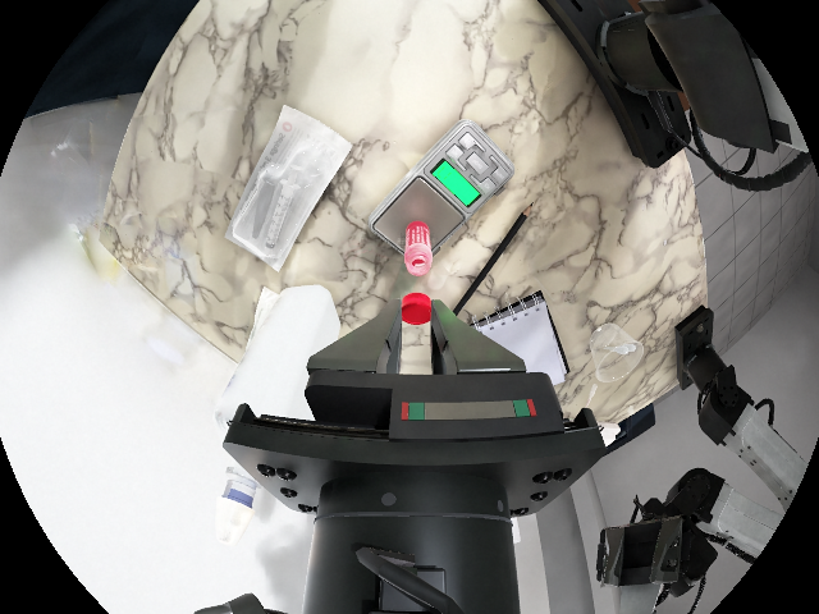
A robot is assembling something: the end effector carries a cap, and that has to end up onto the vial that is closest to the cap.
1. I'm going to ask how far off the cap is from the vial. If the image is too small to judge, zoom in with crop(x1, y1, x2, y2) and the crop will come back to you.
crop(360, 220, 490, 350)
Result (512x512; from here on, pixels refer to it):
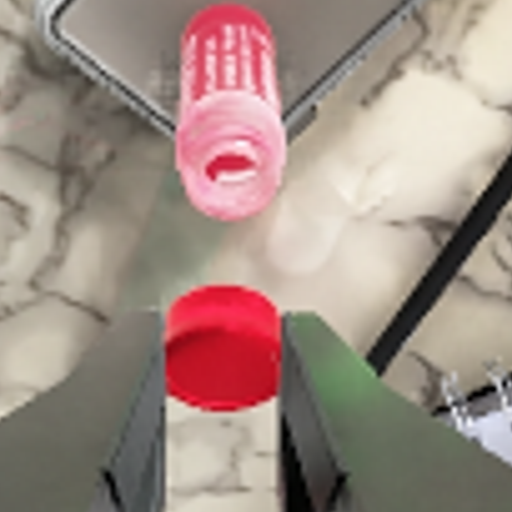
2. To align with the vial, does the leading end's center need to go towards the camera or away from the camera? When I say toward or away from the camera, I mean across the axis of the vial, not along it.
towards
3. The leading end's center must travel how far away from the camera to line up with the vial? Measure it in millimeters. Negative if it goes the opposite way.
-3.4
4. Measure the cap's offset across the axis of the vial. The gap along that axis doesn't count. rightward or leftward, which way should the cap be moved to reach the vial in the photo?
rightward
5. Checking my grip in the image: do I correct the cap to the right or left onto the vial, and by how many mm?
Right, 1.7 mm
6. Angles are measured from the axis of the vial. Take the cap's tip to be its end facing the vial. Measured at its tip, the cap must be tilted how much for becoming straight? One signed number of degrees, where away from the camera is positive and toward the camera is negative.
+14°
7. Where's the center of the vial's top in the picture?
(231, 180)
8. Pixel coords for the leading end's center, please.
(222, 322)
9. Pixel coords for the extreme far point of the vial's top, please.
(232, 222)
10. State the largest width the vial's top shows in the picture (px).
96 px
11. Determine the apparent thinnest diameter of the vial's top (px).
84 px
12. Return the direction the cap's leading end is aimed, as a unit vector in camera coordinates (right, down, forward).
[0.01, -0.76, 0.65]
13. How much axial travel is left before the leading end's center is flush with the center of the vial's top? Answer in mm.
35.3 mm
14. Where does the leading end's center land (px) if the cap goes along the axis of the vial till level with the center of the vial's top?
(221, 198)
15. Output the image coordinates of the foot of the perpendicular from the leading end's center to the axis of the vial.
(234, 301)
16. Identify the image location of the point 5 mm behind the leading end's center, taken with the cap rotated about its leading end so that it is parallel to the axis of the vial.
(223, 343)
